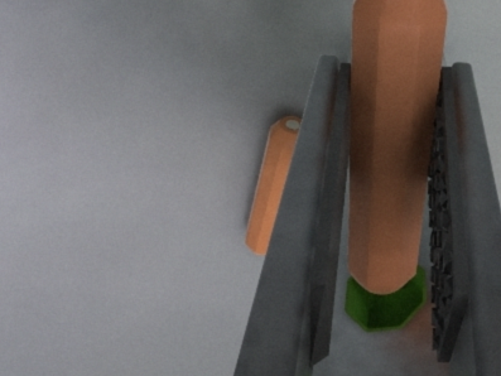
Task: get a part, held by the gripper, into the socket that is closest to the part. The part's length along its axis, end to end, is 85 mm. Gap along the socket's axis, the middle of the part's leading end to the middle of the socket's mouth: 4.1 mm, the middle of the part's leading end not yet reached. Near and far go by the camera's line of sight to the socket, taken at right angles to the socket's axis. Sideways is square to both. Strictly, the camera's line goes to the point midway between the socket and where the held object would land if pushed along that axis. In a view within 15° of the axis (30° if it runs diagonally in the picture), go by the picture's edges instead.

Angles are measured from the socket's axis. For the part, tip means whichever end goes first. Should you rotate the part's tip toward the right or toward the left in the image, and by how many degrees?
Toward the right, 19°

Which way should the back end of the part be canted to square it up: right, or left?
It should be canted left.

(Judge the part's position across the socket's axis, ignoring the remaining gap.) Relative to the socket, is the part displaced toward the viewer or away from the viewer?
Away from the viewer

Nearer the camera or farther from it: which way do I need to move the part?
Nearer the camera.
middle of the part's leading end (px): (381, 277)
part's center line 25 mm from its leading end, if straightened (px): (352, 221)
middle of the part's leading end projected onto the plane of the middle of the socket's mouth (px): (385, 285)
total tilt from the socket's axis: 19°
